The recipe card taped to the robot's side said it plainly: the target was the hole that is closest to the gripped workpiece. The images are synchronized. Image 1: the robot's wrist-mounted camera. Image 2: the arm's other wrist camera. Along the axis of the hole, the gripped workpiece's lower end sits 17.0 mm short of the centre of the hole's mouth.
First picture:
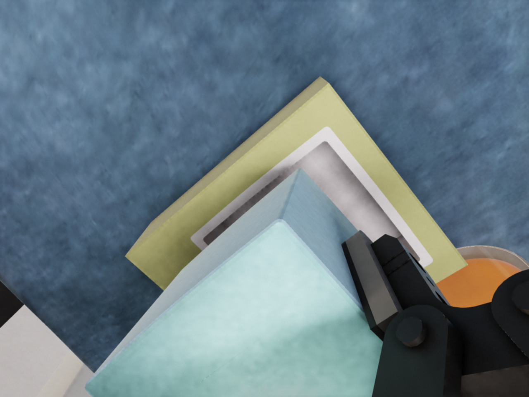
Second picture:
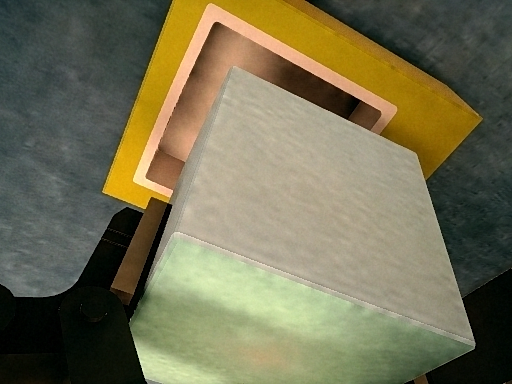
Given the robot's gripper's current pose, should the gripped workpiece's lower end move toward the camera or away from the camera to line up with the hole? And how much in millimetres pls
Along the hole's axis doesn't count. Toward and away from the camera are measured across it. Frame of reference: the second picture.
5.8 mm toward

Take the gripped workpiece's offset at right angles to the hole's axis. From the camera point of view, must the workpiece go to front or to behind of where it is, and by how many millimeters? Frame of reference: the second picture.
To front, 5.8 mm

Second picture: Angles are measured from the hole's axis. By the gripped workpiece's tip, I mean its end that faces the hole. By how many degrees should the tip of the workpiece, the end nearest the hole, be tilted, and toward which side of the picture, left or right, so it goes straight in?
5° to the left

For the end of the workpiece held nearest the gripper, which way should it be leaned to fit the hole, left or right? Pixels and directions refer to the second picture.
right

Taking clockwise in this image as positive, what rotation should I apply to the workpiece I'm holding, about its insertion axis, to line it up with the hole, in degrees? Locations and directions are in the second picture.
+2°

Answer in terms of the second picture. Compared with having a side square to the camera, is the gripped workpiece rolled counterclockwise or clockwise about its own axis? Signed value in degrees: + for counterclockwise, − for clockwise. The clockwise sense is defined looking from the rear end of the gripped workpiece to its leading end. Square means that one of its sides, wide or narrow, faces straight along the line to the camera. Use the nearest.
-23

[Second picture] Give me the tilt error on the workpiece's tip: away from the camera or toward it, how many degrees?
Toward the camera, 8°

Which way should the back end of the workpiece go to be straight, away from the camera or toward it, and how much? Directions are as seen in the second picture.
Toward the camera, 8 degrees.

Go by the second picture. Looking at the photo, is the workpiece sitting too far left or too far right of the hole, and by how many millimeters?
Too far right, 8.8 mm

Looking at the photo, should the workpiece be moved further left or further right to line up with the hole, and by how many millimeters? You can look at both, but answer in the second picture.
Further left, 8.8 mm
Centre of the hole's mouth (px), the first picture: [310, 248]
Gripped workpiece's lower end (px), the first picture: [293, 281]
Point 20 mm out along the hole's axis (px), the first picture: [314, 273]
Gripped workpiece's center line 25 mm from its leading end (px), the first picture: [288, 314]
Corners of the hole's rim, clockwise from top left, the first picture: [200, 238], [325, 138], [423, 258], [299, 334]
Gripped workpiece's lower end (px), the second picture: [279, 181]
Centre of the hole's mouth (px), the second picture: [256, 147]
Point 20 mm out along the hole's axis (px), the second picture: [255, 173]
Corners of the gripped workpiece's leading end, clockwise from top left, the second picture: [229, 61], [418, 152], [312, 261], [166, 205]
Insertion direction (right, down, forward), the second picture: [0.02, -0.57, 0.82]
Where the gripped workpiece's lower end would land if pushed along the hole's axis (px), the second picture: [278, 159]
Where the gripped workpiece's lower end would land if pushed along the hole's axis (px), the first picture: [292, 259]

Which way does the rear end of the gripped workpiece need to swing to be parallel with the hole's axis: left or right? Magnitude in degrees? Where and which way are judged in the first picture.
5 degrees right

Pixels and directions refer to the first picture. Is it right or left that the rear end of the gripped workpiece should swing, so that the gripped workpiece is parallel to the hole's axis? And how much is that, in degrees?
5 degrees right
